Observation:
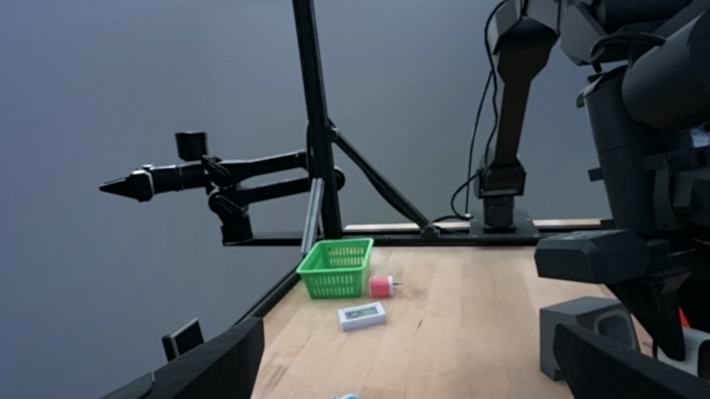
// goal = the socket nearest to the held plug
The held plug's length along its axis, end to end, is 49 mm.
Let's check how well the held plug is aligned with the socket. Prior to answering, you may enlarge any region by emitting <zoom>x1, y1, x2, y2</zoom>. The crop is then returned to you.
<zoom>500, 189, 710, 399</zoom>
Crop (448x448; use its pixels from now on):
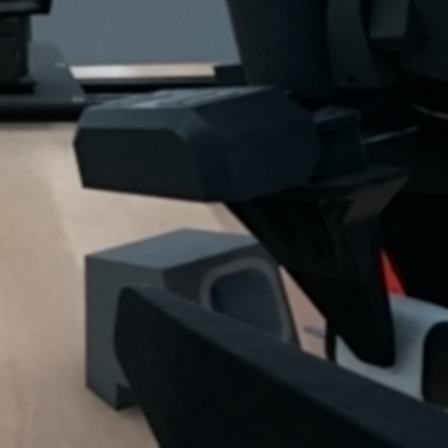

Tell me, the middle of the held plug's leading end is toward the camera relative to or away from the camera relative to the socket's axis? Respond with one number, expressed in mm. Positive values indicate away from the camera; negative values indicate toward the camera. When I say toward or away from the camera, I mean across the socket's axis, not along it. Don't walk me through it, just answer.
-2.2
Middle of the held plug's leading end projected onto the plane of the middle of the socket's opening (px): [242, 298]

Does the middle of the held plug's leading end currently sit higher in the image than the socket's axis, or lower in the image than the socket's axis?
Higher

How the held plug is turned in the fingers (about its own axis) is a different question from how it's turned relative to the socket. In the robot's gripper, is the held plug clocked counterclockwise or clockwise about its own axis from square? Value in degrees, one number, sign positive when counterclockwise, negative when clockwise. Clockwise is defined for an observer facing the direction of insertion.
-13

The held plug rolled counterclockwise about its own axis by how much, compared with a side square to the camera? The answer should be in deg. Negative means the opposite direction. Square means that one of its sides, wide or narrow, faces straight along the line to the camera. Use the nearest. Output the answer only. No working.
17

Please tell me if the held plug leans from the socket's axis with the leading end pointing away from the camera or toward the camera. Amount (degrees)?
4 degrees toward
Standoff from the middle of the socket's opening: 28.4 mm

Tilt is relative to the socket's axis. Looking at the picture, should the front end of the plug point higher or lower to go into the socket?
lower

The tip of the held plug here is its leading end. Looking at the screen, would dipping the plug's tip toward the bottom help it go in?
Yes
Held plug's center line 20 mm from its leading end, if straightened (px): [361, 322]
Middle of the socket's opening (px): [245, 311]
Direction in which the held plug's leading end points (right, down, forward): [-0.23, 0.00, 0.97]
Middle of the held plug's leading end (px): [307, 311]
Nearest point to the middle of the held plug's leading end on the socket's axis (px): [311, 326]
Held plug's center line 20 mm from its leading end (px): [363, 331]
